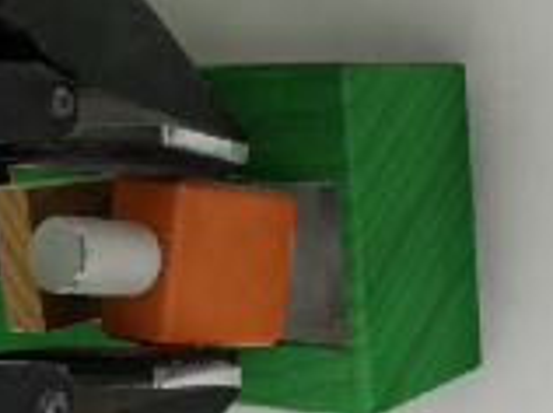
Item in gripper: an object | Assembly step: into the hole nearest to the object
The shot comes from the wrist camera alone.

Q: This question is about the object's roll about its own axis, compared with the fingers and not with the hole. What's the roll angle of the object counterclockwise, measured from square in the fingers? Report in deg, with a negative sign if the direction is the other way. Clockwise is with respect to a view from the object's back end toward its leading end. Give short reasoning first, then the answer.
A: Across its leading end, its midline runs from (253, 336) to (269, 192)
Square in the fingers, that would run from (259, 337) to (264, 191)
So it's rolled about 6° clockwise
=> -6
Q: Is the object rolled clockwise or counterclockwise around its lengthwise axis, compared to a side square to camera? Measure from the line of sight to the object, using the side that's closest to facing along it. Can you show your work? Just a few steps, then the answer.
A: Across its leading end, its midline runs from (253, 336) to (269, 192)
Square to the camera, that would run from (258, 337) to (264, 191)
So it's rolled about 5° clockwise
=> clockwise
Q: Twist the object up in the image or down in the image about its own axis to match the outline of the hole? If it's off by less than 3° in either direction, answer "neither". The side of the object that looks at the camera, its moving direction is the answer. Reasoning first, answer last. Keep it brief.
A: Across its leading end, its midline runs from (253, 336) to (269, 192)
Matched to the hole, that would run from (258, 337) to (265, 191)
So it's rolled about 5° down in the image
=> up
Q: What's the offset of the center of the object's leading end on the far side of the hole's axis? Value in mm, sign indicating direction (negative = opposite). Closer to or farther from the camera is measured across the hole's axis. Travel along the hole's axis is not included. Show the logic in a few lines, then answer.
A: Leading end at (261, 264), hole at (297, 264)
Gap along the axis ≈ 3.8 mm
Pushed straight in, it lands at (278, 260)
Its miss has a component of 17.5 px farther from the camera
Scale that way ≈ 4.91 px/mm
Offset = 17.5 / 4.91 = 3.6 mm
=> 3.6
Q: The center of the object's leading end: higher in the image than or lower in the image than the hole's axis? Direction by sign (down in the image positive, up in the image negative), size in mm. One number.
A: -1.3
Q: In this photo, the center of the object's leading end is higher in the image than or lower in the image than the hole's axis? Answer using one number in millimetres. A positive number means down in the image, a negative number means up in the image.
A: -1.3
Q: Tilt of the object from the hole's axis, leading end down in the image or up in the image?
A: down
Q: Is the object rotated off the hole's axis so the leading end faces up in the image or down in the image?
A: down
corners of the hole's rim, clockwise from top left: (248, 180), (333, 182), (347, 348), (264, 340)
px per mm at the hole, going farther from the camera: 4.9
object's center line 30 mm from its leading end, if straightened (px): (101, 302)
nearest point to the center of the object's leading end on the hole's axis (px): (281, 268)
